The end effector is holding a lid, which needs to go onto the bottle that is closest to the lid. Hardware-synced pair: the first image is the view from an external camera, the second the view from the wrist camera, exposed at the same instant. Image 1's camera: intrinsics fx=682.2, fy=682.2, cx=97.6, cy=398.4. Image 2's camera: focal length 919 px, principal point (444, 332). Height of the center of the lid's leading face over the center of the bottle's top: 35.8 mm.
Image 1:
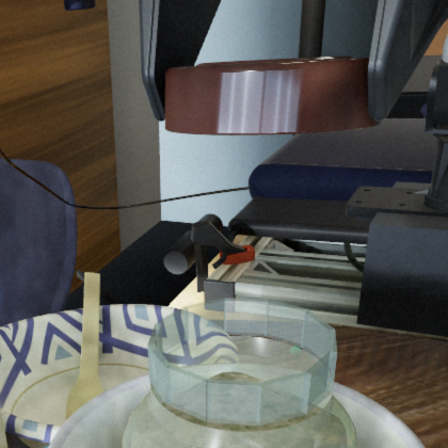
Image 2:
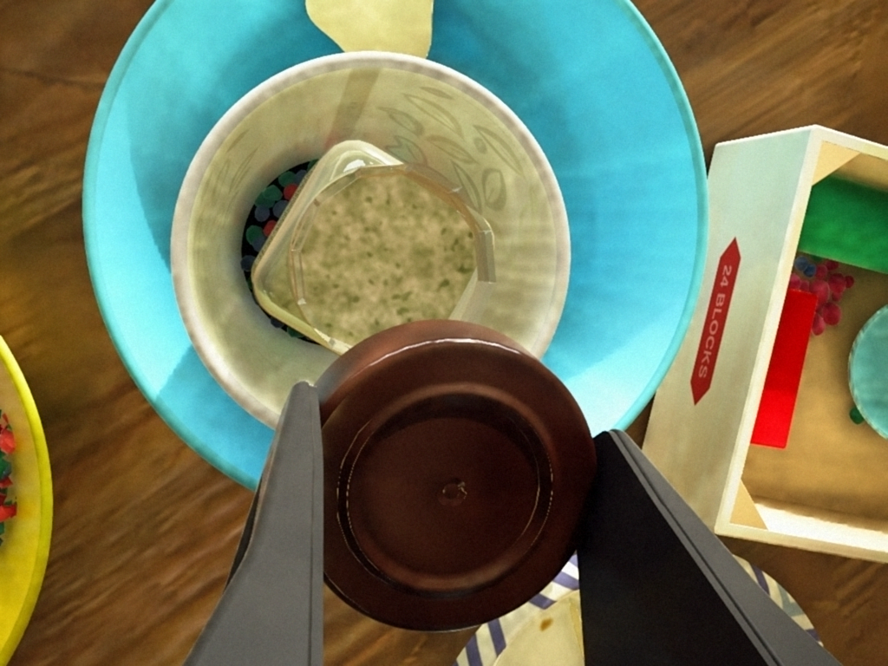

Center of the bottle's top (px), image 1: (241, 336)
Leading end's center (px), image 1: (269, 125)
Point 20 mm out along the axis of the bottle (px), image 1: (244, 244)
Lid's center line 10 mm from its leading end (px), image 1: (272, 74)
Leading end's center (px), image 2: (434, 461)
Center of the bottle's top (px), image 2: (397, 267)
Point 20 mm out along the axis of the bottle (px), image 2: (416, 270)
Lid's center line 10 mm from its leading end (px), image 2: (448, 487)
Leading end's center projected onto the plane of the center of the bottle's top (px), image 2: (396, 417)
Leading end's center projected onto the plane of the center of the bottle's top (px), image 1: (261, 282)

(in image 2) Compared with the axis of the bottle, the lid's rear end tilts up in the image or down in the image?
Down

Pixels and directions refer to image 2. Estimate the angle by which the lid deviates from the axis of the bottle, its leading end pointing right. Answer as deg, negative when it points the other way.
0

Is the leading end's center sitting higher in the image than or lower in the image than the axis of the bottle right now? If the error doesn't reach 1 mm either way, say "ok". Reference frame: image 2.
Lower

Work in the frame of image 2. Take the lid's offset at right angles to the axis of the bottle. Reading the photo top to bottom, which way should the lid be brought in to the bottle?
Toward the top

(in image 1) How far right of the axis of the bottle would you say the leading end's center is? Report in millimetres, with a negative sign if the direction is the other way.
4.0

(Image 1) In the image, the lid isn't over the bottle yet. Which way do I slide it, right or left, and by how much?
Left, 4.0 mm
